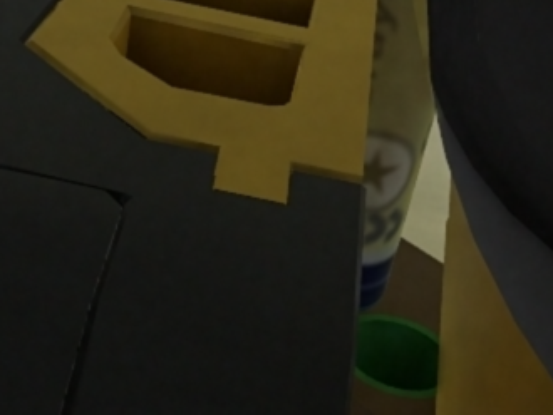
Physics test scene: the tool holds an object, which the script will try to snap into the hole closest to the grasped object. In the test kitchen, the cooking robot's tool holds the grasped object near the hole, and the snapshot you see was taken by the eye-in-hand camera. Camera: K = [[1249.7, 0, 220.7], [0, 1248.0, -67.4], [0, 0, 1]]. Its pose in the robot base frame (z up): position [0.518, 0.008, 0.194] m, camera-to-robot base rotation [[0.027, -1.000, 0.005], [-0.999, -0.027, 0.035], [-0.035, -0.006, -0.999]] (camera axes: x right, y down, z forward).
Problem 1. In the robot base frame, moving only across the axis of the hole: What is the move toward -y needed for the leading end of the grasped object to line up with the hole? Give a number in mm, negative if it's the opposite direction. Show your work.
Move to the right ≈ 8.0 mm, along [-0.22, -0.96, 0.15]
Move away from the viewer ≈ -3.1 mm, along [0.27, -0.21, -0.94]
y: 8.0 × -0.96 + -3.1 × -0.21 = -7.0 mm
=> 7.0
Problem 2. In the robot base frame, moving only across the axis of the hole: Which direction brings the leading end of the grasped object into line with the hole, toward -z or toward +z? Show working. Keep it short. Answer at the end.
Move to the right ≈ 8.0 mm, along [-0.22, -0.96, 0.15]
Move away from the viewer ≈ -3.1 mm, along [0.27, -0.21, -0.94]
z: 8.0 × 0.15 + -3.1 × -0.94 = 4.1 mm
=> +z
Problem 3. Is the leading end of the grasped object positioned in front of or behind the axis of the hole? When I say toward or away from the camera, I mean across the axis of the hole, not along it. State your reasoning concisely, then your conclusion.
Leading end at (336, 285), hole at (396, 354)
Gap along the axis ≈ 3.9 mm
Pushed straight in, it lands at (329, 315)
Its miss has a component of 16.2 px away from the viewer
Scale that way ≈ 5.25 px/mm
Offset = 16.2 / 5.25 = 3.1 mm
=> Behind
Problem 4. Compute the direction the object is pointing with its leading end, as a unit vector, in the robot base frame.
[-0.89, 0.15, -0.44]
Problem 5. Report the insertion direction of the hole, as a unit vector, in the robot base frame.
[-0.94, 0.17, -0.30]
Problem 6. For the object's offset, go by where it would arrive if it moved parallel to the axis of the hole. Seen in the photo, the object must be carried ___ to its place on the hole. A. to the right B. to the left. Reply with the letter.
A
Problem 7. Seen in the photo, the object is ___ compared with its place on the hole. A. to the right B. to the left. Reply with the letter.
B
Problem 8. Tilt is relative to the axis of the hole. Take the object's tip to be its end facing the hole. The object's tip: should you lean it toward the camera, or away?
toward
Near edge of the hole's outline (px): (390, 386)
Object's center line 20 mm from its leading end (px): (374, 138)
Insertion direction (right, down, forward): [-0.18, 0.94, 0.30]
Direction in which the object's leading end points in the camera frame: [-0.16, 0.88, 0.44]
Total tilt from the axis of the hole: 8°
